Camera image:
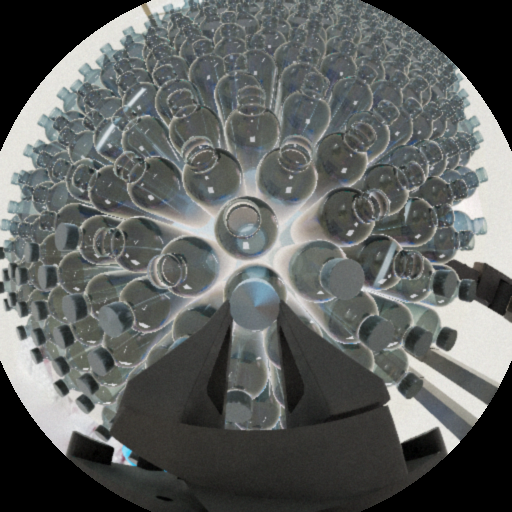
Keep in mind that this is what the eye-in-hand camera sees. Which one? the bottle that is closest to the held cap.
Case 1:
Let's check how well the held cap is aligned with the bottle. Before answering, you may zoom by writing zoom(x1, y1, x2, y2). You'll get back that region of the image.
zoom(180, 230, 290, 340)
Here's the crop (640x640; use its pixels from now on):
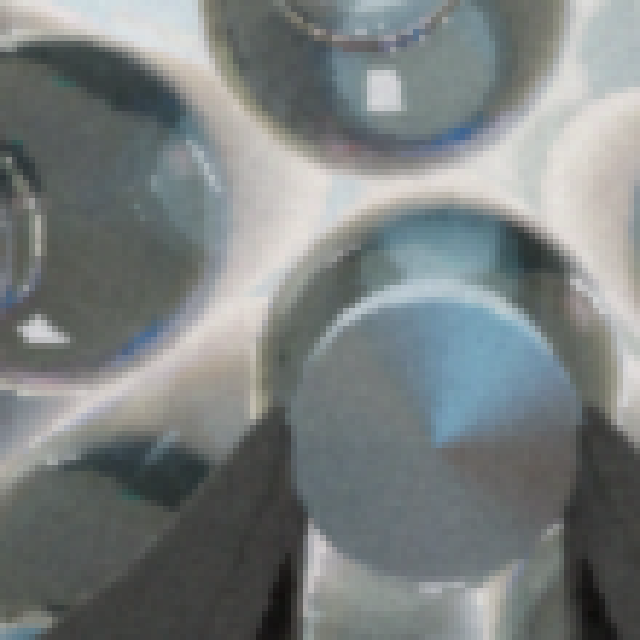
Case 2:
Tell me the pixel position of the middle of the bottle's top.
x=435, y=497
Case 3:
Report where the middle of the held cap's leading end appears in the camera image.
x=433, y=408
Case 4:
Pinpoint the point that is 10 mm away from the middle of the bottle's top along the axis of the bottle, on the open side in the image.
x=434, y=527
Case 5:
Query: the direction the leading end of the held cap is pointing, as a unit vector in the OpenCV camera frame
[-0.01, 0.01, 1.00]
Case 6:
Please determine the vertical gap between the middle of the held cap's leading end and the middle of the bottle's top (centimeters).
0.46 cm
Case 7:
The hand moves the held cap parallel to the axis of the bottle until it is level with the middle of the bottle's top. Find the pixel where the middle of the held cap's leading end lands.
x=434, y=398
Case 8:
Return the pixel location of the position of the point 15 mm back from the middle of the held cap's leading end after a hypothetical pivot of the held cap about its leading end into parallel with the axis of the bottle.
x=432, y=447
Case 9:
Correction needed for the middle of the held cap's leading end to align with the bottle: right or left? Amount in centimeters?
right, 0.04 cm
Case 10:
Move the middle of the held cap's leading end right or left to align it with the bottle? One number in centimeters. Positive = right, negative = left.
0.04
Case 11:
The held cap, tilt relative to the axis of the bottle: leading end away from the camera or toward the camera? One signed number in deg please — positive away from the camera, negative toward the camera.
2
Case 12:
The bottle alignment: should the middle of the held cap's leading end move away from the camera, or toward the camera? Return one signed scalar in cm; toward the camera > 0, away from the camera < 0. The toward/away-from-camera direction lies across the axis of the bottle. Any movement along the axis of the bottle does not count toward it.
-1.17
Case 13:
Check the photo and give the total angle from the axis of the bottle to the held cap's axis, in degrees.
2°
